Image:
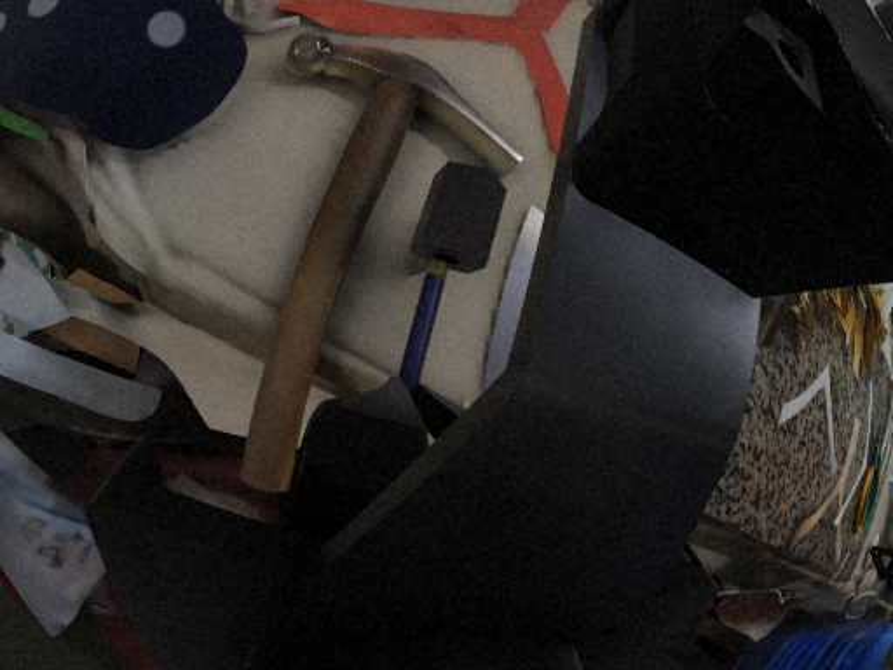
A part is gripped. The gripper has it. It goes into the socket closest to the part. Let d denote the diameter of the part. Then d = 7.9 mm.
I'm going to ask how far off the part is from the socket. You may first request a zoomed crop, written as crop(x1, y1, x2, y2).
crop(370, 180, 550, 360)
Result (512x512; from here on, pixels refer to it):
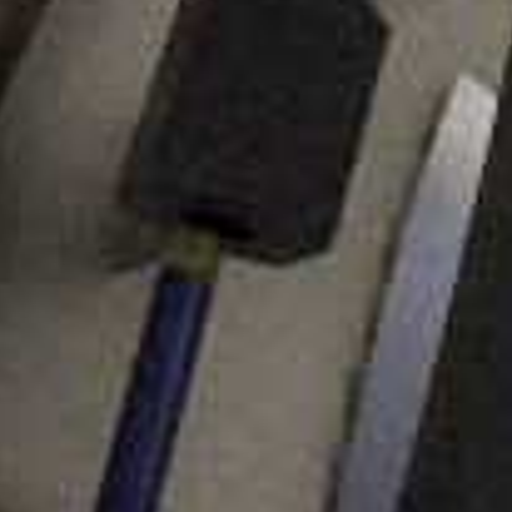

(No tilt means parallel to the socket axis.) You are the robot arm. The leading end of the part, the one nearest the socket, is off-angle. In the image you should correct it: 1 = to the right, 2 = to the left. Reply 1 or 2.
1

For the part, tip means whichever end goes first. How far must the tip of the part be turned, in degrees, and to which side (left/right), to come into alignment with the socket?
1.8 degrees, right

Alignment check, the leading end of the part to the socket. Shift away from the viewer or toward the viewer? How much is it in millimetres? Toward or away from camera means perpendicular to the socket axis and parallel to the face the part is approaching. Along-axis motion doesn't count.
Can't tell exactly from this view: somewhere between 6 mm toward and 5 mm away. A closer look or another angle would help.

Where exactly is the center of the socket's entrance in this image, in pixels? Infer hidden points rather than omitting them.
(218, 226)

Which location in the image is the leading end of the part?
(198, 237)

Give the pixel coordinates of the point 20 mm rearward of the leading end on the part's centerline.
(162, 372)

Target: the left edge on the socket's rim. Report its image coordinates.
(181, 215)

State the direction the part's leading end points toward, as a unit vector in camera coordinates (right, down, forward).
[0.23, -0.94, 0.25]

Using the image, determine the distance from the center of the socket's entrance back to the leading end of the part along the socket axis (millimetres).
2

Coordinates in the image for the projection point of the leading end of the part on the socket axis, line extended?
(215, 237)

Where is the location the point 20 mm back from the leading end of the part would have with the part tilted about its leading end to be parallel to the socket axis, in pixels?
(156, 375)

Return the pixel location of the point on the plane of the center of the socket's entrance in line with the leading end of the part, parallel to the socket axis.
(201, 227)
